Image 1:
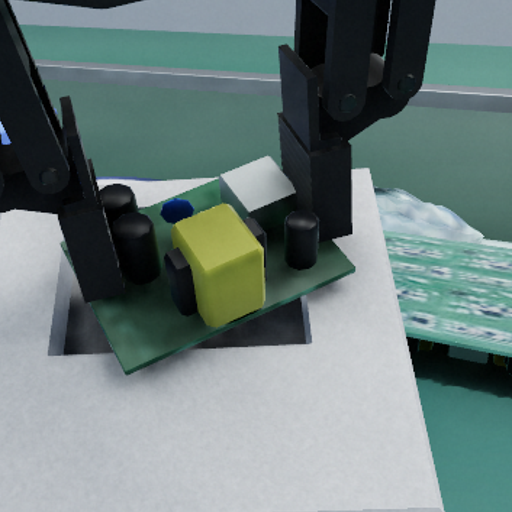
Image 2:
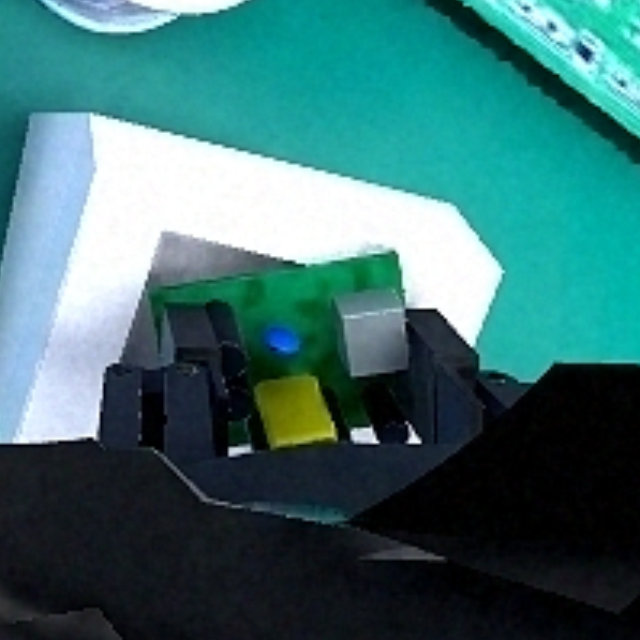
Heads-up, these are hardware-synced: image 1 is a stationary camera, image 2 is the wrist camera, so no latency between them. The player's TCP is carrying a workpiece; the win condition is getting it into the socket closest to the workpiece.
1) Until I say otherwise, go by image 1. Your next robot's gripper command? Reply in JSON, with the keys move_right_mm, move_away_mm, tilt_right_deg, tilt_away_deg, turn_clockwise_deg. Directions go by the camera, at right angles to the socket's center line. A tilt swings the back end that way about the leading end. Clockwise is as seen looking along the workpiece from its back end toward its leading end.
{"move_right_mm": -5.0, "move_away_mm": -0.5, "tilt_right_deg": 1, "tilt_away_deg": -1, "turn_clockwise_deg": 25}
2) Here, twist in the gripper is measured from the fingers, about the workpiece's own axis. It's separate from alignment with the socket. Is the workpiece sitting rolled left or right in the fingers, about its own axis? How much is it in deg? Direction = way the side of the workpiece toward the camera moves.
right, 11 degrees
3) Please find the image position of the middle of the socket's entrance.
(179, 271)
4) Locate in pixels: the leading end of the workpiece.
(202, 258)
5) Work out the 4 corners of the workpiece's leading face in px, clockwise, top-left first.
(60, 246), (264, 163), (356, 272), (125, 376)
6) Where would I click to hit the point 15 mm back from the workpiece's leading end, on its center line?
(195, 205)
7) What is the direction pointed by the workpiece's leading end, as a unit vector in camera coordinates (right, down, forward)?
[0.10, 0.62, 0.78]
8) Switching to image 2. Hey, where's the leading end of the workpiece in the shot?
(284, 352)
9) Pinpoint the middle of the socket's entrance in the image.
(256, 342)
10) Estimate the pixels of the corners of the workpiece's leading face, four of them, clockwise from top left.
(147, 289), (397, 250), (418, 415), (176, 451)
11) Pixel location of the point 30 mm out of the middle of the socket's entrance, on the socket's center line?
(293, 460)
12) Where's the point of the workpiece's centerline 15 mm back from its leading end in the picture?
(303, 407)
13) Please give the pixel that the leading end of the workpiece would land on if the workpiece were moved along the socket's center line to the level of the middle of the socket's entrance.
(281, 344)
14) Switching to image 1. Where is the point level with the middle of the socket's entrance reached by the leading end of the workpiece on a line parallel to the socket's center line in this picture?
(203, 267)
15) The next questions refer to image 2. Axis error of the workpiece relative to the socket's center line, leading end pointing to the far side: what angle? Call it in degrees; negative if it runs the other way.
+1
